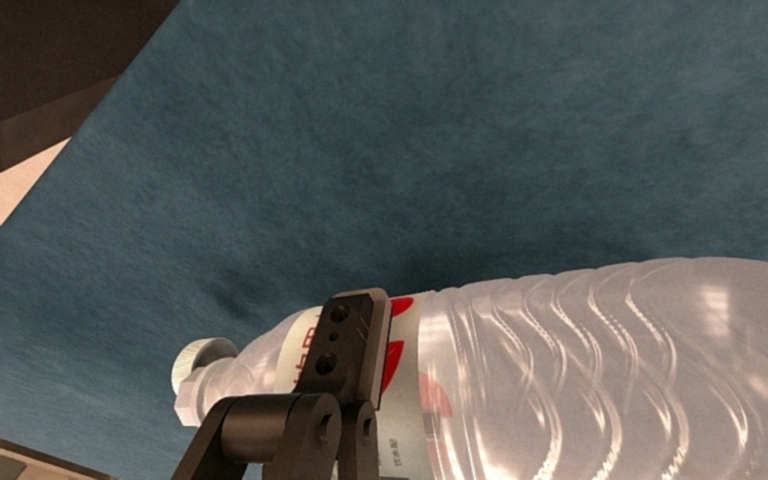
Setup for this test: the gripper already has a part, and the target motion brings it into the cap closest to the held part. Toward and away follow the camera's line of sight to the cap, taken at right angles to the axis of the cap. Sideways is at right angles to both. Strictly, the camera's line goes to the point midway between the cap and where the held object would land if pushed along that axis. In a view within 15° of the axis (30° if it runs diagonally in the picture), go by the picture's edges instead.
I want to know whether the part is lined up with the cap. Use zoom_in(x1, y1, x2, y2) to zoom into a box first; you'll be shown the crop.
zoom_in(70, 270, 280, 480)
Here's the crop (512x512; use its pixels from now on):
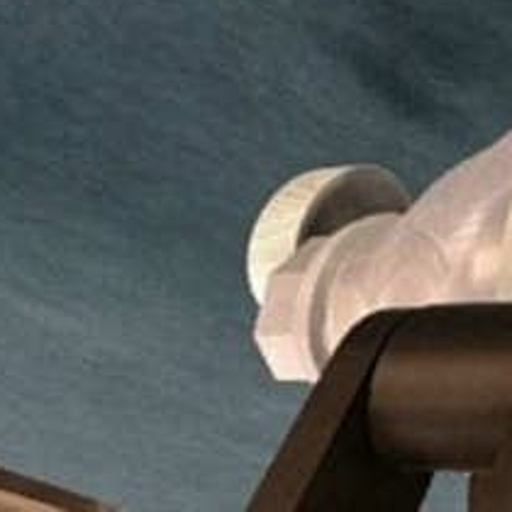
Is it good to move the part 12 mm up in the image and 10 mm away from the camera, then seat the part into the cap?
Yes. It's already straight, so go ahead.
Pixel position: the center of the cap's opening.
(359, 242)
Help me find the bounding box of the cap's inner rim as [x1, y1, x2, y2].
[302, 174, 408, 315]
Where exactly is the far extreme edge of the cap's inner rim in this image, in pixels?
(407, 243)
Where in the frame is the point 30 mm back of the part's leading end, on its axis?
(440, 301)
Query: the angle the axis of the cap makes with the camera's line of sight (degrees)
44 degrees
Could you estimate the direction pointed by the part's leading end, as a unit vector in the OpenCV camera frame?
[-0.93, 0.18, 0.31]
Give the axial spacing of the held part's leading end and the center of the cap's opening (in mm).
2 mm
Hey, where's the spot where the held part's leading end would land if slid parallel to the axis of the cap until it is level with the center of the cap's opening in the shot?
(307, 307)
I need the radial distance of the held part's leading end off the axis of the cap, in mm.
16 mm
